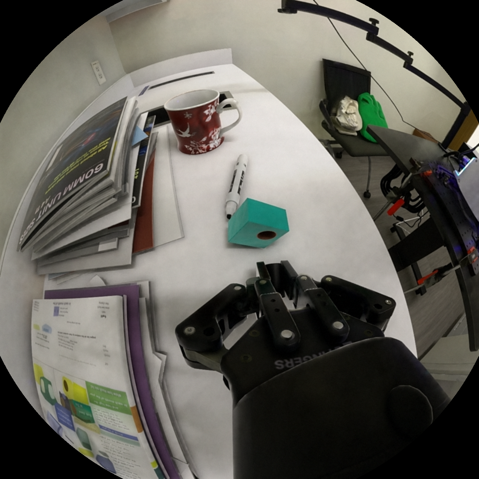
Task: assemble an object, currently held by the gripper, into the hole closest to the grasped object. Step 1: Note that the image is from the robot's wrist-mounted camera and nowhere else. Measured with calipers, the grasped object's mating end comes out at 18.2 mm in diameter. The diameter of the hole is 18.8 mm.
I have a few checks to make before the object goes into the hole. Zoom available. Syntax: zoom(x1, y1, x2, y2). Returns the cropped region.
zoom(220, 200, 320, 300)
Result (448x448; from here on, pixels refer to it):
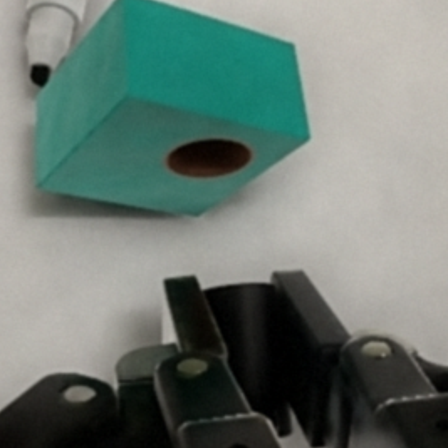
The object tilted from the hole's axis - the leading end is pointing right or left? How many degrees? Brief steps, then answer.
Leading end at (237, 287)
20 mm back along its center line: (245, 382)
If it were straight, that would be at (245, 380)
The difference has a component of 0.3 px right
At about 4.85 px/mm, that's 0.3 / 4.85 = 0.1 mm
Its rear end leans asin(0.1 / 20) = 0° that way
Answer: 0°
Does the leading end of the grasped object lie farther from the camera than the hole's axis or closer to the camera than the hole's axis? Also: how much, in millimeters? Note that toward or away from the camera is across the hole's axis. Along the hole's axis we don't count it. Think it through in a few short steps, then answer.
Leading end at (237, 287), hole at (209, 159)
Gap along the axis ≈ 28.7 mm
Pushed straight in, it lands at (225, 166)
Its miss has a component of 8.9 px farther from the camera
Scale that way ≈ 1.99 px/mm
Offset = 8.9 / 1.99 = 4.5 mm
Answer: farther, 4.5 mm
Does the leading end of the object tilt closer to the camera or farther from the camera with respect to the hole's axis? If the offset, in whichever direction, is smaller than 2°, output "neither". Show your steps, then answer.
If it were straight, the object would be seen about 73° from end-on
It's seen about 83° from end-on
Its rear end leans 83 - 73 = 10° farther from the camera, so its leading end points closer to the camera
Answer: closer
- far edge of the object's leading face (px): (237, 292)
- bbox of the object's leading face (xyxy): [198, 281, 276, 293]
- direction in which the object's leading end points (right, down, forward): [-0.06, -0.96, 0.26]
